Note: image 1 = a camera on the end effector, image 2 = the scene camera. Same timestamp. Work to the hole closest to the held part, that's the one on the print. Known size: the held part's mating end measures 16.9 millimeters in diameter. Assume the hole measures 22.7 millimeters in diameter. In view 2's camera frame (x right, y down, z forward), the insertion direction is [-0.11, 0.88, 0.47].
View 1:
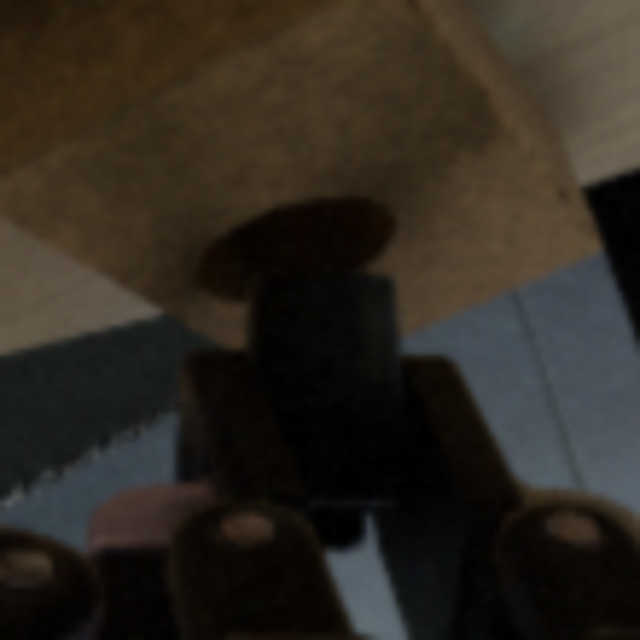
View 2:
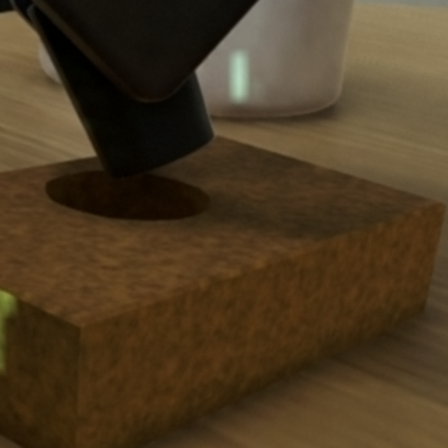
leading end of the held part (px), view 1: [322, 276]
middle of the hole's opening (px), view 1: [296, 252]
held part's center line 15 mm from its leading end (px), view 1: [321, 419]
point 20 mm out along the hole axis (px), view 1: [347, 419]
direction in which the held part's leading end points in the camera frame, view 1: [0.01, -1.00, -0.02]
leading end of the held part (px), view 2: [162, 158]
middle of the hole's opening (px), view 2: [129, 194]
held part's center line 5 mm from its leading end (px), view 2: [147, 122]
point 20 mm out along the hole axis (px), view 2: [138, 40]
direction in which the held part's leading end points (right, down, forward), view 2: [0.35, 0.85, 0.39]
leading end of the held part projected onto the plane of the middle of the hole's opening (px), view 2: [159, 196]
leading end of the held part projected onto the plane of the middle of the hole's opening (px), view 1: [308, 233]

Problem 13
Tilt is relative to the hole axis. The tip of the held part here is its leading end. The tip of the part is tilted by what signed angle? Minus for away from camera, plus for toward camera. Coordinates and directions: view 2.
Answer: +6°

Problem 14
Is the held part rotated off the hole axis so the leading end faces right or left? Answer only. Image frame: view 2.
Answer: right

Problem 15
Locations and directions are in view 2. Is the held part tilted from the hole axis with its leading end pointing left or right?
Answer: right
